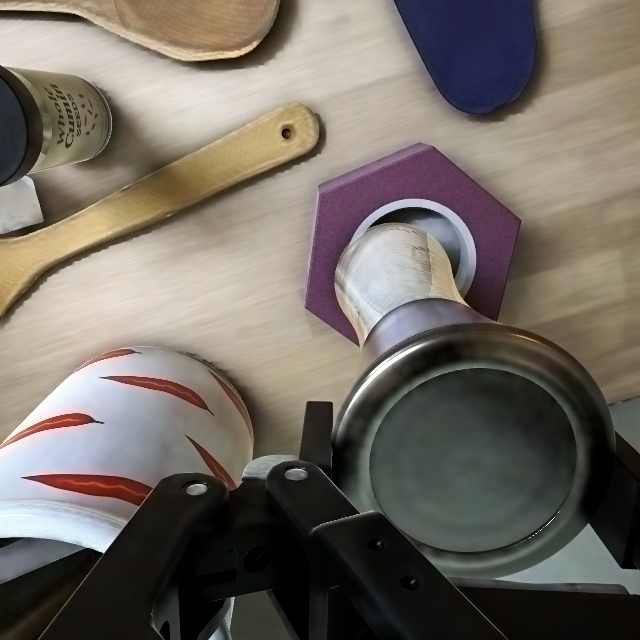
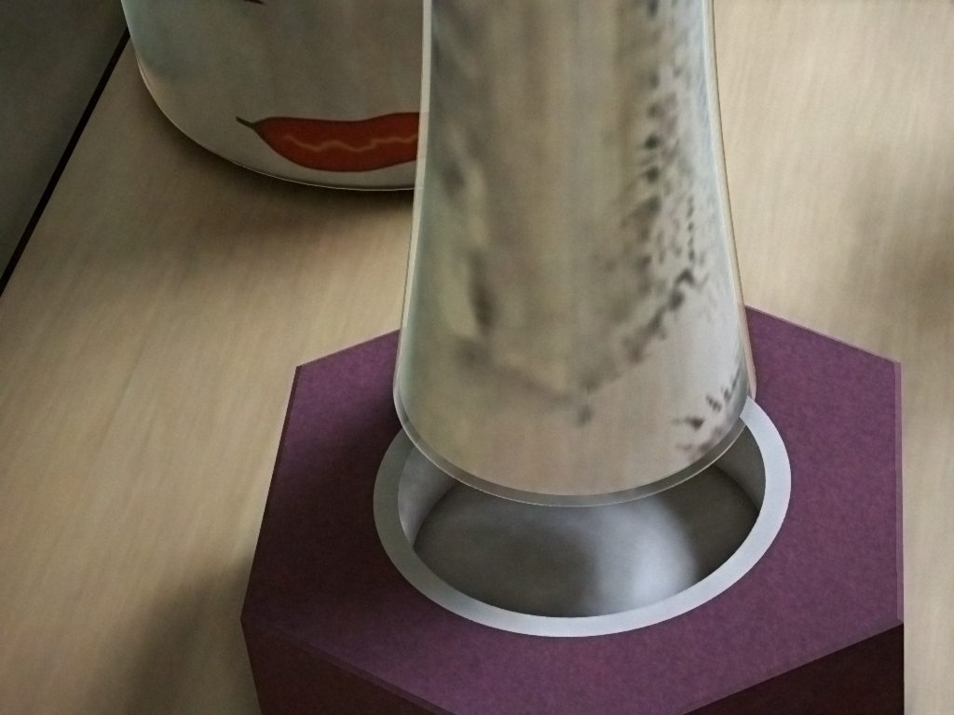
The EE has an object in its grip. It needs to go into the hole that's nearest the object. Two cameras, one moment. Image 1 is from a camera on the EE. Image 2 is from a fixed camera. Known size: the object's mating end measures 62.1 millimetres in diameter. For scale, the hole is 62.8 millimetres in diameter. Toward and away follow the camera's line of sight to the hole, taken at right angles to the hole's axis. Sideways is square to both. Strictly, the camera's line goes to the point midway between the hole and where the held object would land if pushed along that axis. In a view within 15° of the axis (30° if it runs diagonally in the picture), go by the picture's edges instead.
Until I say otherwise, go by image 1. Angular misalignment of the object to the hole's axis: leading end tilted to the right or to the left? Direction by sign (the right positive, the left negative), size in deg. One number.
1

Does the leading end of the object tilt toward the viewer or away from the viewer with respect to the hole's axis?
Away

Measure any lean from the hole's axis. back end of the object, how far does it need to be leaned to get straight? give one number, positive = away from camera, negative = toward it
+4°
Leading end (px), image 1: (393, 281)
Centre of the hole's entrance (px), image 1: (411, 265)
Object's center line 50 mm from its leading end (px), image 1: (403, 305)
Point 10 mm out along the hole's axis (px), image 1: (414, 269)
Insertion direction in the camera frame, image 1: [-0.02, -0.33, 0.94]
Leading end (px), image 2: (574, 387)
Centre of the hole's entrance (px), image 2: (580, 484)
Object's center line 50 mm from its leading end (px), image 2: (570, 151)
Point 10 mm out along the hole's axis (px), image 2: (576, 441)
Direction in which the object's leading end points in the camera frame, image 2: [0.03, 0.76, 0.65]
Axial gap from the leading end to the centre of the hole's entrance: 11 mm
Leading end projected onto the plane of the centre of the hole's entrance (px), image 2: (579, 434)
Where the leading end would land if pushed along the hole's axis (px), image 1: (390, 275)
